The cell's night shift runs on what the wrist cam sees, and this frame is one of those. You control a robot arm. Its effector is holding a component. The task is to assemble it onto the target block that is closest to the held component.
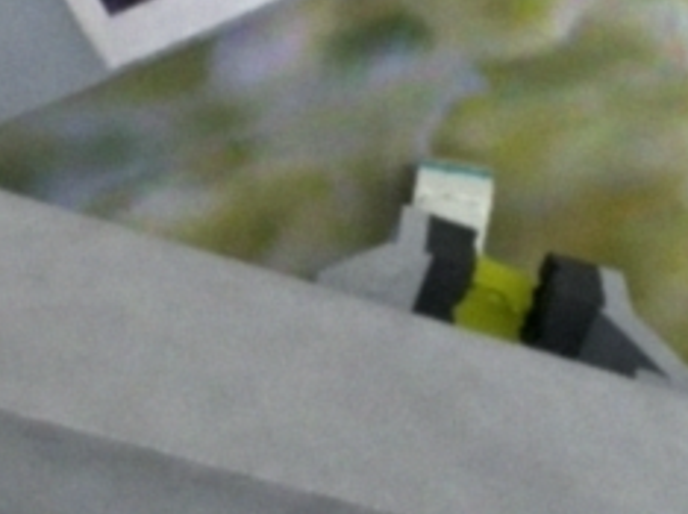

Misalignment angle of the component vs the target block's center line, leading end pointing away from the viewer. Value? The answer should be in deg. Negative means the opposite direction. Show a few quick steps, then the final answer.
Leading end at (479, 294)
10 mm back along its center line: (478, 324)
If it were straight, that would be at (478, 324)
The difference has a component of 0.2 px toward the viewer
At about 4.63 px/mm, that's 0.2 / 4.63 = 0.0 mm
Its tail end leans asin(0.0 / 10) = 0° that way
Final answer: 0
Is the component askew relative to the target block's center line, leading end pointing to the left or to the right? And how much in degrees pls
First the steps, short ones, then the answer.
Leading end at (479, 294)
10 mm back along its center line: (478, 324)
If it were straight, that would be at (478, 324)
The difference has a component of 0.4 px to the right
At about 5.41 px/mm, that's 0.4 / 5.41 = 0.1 mm
Its tail end leans asin(0.1 / 10) = 1° that way, so its leading end points to the left
Final answer: Left, 1°
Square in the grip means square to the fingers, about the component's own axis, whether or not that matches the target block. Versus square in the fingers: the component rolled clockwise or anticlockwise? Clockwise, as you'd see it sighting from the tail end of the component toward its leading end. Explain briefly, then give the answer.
Across its leading end, its midline runs from (443, 278) to (515, 310)
Square in the fingers, that would run from (441, 282) to (517, 306)
So it's rolled about 8° clockwise
Final answer: Clockwise
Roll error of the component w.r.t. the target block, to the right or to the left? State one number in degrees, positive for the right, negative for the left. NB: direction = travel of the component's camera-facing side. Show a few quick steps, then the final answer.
Across its leading end, its midline runs from (443, 278) to (515, 310)
Matched to the target block, that would run from (439, 288) to (519, 300)
So it's rolled about 17° to the right
Final answer: +17
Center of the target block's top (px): (443, 248)
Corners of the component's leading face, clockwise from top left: (462, 246), (534, 279), (496, 341), (424, 310)
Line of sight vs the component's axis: 33°
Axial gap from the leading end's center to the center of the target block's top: 16.4 mm
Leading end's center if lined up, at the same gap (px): (438, 292)
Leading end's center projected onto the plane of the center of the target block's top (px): (481, 250)
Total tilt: 1°
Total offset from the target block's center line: 7.9 mm
